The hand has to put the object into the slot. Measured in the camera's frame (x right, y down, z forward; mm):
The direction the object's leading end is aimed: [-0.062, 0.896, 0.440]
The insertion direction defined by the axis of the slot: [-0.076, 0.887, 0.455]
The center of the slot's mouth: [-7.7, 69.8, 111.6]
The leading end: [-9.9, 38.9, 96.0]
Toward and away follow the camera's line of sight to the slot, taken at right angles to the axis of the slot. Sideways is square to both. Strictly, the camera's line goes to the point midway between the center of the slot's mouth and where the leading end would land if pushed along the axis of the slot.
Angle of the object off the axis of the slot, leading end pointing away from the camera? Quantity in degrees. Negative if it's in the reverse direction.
-1
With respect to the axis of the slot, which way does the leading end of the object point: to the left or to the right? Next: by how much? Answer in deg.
Right, 1°
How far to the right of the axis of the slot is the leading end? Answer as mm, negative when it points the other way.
-4.8
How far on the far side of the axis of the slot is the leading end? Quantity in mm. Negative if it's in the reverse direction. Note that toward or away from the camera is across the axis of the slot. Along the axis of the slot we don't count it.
0.3
